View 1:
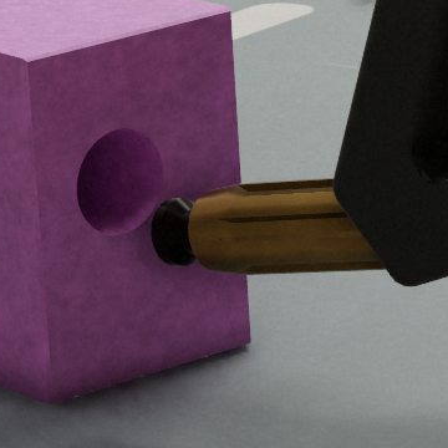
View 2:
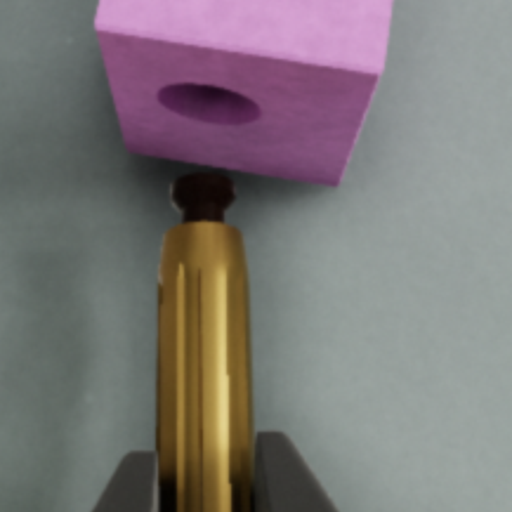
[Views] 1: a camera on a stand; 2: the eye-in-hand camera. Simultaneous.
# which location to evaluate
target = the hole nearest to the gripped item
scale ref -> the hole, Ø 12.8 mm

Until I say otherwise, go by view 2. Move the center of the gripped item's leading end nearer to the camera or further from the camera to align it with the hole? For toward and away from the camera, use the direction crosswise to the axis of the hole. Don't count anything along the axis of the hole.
Nearer
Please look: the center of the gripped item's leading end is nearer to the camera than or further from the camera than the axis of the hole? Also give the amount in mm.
Further, 4.7 mm
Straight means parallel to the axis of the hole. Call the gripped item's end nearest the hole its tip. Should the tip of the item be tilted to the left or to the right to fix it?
The tip should be tilted to the right.
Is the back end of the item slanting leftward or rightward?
It slants rightward.
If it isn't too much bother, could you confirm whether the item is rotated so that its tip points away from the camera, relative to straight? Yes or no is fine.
Yes
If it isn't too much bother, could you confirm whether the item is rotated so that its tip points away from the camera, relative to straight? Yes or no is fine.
Yes
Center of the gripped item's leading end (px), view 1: [172, 232]
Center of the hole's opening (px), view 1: [120, 181]
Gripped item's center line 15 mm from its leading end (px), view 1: [267, 227]
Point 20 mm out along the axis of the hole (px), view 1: [225, 213]
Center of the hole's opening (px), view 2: [208, 104]
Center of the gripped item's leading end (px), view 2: [202, 185]
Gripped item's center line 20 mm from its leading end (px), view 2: [204, 345]
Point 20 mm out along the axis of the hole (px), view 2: [178, 267]
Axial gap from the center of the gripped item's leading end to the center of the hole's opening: 8.7 mm
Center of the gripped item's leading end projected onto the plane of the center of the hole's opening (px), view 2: [215, 119]
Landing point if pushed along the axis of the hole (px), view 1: [128, 218]
